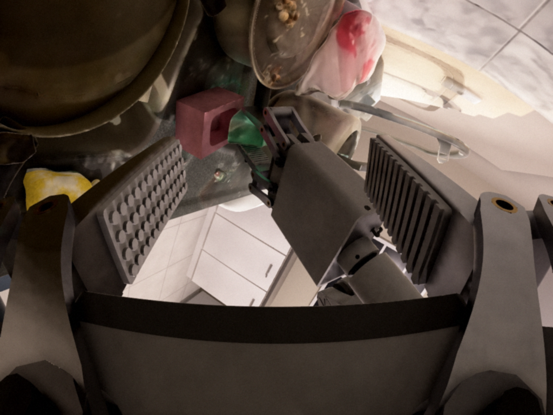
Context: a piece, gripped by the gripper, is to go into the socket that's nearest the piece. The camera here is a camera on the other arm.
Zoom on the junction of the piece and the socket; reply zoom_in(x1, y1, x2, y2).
zoom_in(180, 80, 280, 180)
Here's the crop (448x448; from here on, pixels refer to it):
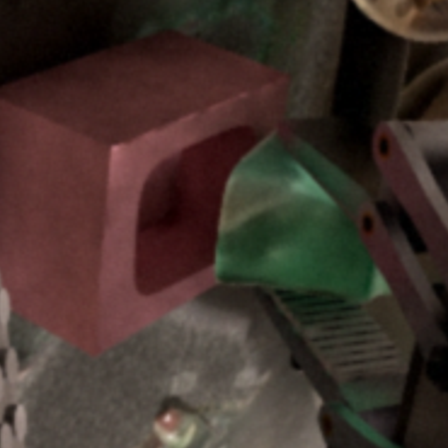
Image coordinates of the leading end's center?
(252, 203)
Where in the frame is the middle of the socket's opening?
(195, 211)
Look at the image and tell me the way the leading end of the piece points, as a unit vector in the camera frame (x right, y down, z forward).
[-0.93, -0.35, 0.08]
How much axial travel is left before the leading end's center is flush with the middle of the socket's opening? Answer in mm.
6.4 mm
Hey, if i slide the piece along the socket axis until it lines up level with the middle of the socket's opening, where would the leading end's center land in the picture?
(235, 195)
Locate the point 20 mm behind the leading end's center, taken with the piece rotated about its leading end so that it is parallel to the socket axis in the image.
(310, 230)
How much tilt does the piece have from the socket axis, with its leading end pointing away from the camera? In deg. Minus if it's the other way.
-10.7
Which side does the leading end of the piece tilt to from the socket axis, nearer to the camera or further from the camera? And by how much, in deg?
10.7 degrees nearer
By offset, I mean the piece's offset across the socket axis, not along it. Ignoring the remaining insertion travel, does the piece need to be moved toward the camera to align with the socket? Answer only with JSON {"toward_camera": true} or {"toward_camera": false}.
{"toward_camera": true}
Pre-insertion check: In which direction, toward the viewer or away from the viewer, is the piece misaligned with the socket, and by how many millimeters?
Away from the viewer, 16.0 mm
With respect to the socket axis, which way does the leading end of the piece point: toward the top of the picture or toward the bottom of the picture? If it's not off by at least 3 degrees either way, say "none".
down
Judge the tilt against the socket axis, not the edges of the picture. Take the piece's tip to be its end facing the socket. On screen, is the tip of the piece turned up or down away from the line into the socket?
down
